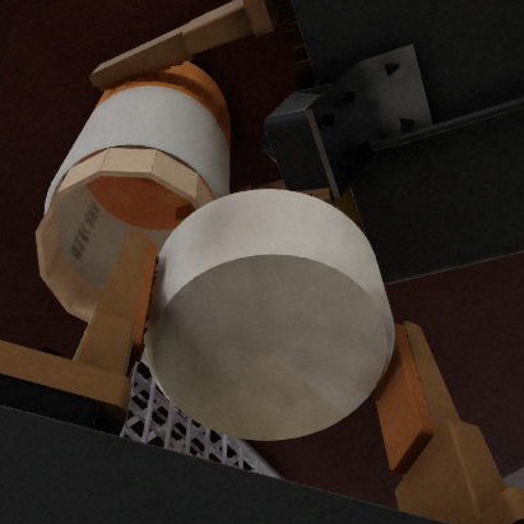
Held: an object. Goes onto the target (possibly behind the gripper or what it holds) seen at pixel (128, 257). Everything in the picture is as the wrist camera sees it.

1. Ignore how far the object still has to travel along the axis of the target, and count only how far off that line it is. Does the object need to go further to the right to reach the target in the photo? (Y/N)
N
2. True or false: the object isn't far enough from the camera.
True
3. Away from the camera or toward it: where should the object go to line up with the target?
Away from it
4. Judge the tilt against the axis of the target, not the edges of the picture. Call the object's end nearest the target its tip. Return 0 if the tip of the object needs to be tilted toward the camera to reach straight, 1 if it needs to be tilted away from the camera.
1
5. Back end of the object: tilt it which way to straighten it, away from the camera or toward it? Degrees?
Toward the camera, 5°
